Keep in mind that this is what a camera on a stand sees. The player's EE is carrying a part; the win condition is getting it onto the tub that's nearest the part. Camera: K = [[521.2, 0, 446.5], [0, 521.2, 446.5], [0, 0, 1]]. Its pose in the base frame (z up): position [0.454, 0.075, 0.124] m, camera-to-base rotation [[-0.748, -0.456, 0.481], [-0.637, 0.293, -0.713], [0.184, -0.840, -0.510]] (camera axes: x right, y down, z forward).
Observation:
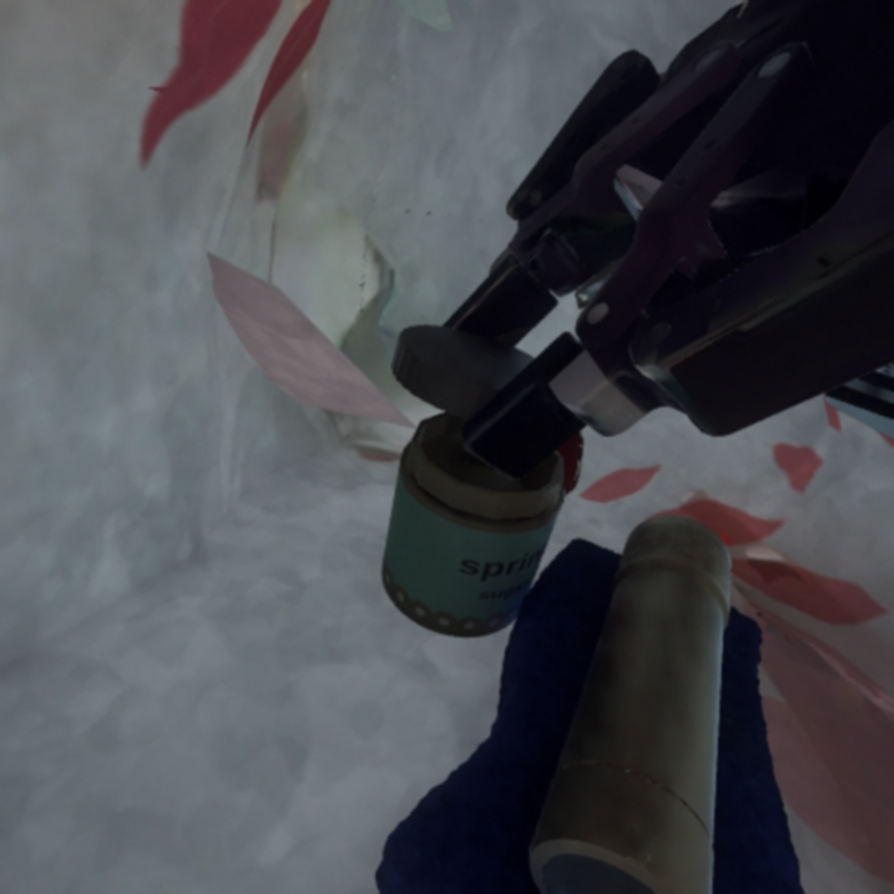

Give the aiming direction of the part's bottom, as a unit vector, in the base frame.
[0.04, 0.11, -0.99]

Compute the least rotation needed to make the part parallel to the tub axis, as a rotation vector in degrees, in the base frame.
[-6, 2, 0]

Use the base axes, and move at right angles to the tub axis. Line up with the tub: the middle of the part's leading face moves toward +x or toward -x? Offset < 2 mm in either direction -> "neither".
-x

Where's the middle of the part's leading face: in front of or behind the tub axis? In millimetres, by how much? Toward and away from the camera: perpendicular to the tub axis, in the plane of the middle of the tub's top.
18.8 mm behind

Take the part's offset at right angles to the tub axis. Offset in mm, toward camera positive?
-18.8 mm

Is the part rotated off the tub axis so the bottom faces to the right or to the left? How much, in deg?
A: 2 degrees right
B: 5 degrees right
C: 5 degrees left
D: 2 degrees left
C

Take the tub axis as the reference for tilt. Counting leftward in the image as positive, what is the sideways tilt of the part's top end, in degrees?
-5°

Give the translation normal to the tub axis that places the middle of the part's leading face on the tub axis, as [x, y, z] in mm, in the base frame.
[-17.4, 11.5, 0.0]

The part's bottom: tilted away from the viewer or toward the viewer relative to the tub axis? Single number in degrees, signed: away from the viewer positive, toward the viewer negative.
-4

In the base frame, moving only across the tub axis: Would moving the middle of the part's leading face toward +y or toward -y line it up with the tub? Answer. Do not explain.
+y

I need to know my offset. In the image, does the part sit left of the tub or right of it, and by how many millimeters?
Left of it, 9.0 mm

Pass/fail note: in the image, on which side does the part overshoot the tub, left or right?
Left

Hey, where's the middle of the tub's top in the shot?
[489, 448]

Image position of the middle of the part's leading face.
[471, 387]

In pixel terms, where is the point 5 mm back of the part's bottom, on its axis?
[476, 372]

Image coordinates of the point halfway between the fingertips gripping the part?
[464, 407]

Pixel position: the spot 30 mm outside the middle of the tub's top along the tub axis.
[516, 344]

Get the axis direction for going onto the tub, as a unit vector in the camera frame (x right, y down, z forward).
[-0.18, 0.84, 0.51]

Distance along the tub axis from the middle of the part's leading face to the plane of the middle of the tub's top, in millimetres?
7.9 mm

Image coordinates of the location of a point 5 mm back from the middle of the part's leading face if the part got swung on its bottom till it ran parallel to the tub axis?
[474, 372]

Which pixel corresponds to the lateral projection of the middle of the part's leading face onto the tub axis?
[495, 423]

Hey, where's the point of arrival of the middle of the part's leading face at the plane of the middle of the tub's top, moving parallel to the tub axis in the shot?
[465, 411]
